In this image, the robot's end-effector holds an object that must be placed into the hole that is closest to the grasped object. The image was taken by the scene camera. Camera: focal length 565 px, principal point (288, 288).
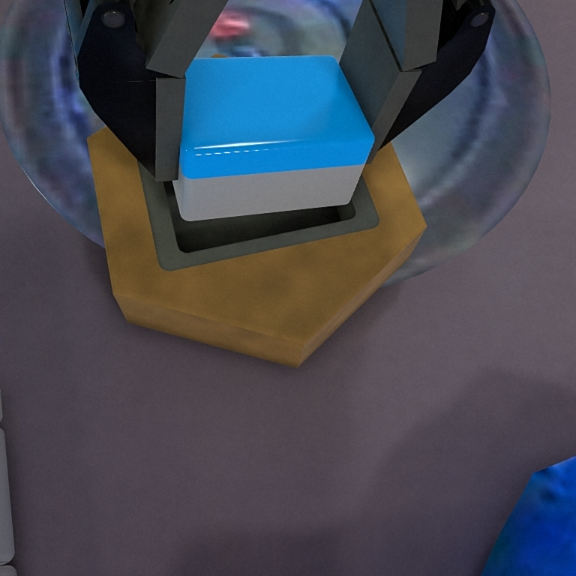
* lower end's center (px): (255, 169)
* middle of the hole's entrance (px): (254, 180)
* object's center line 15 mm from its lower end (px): (262, 131)
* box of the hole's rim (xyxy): [154, 116, 358, 254]
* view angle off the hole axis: 35 degrees
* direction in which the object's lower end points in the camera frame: [-0.18, 0.53, 0.83]
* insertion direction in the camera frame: [-0.07, 0.41, 0.91]
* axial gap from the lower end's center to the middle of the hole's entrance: 5.6 mm
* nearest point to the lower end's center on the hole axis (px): (255, 169)
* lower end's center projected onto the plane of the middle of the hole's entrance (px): (254, 179)
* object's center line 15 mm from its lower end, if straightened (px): (256, 136)
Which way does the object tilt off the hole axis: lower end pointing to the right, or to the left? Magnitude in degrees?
6 degrees left
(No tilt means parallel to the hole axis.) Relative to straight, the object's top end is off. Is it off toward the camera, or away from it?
away
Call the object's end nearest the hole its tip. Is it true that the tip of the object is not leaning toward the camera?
No
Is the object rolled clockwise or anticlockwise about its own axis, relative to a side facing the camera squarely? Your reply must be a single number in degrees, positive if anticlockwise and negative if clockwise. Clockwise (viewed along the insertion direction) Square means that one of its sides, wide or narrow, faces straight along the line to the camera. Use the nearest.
22
